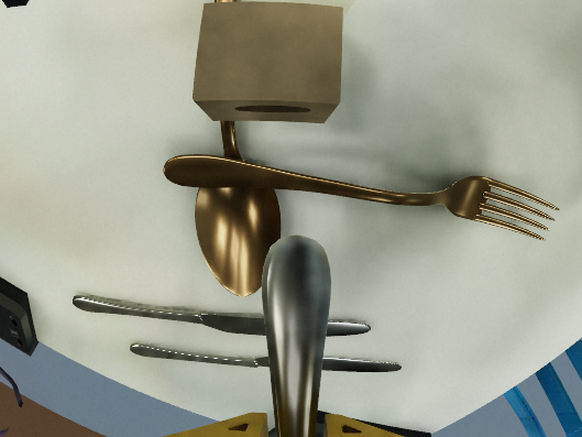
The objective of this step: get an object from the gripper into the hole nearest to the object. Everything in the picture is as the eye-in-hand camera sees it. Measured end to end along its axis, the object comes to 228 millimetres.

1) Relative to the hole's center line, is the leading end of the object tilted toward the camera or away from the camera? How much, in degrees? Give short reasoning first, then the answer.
If it were straight, the object would be seen about 98° from end-on
It's seen about 87° from end-on
Its rear end leans 98 - 87 = 11° toward the camera, so its leading end points away from the camera
Answer: 11° away
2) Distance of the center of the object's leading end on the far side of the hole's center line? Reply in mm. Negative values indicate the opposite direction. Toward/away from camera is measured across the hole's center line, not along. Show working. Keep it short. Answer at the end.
Leading end at [297, 234], hole at [272, 109]
Gap along the axis ≈ 31.8 mm
Pushed straight in, it lands at [303, 104]
Its miss has a component of 5.3 px toward the camera
Scale that way ≈ 0.95 px/mm
Offset = 5.3 / 0.95 = 5.6 mm
Answer: -5.6
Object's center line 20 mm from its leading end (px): [295, 315]
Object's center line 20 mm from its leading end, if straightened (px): [295, 311]
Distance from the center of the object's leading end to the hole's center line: 9.5 mm
